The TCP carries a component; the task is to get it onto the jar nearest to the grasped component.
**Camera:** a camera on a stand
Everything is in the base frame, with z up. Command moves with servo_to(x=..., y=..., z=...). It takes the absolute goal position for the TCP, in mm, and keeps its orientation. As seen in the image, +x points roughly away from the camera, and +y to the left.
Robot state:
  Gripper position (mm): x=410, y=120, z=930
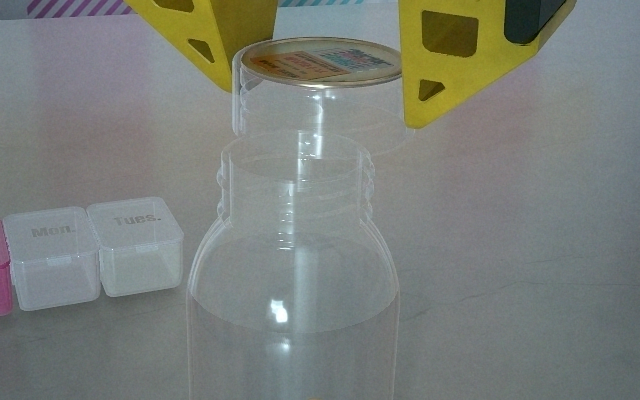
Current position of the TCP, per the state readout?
x=410, y=120, z=930
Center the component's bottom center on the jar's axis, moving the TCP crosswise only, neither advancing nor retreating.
servo_to(x=415, y=126, z=930)
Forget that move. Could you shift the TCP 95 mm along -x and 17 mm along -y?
servo_to(x=315, y=103, z=930)
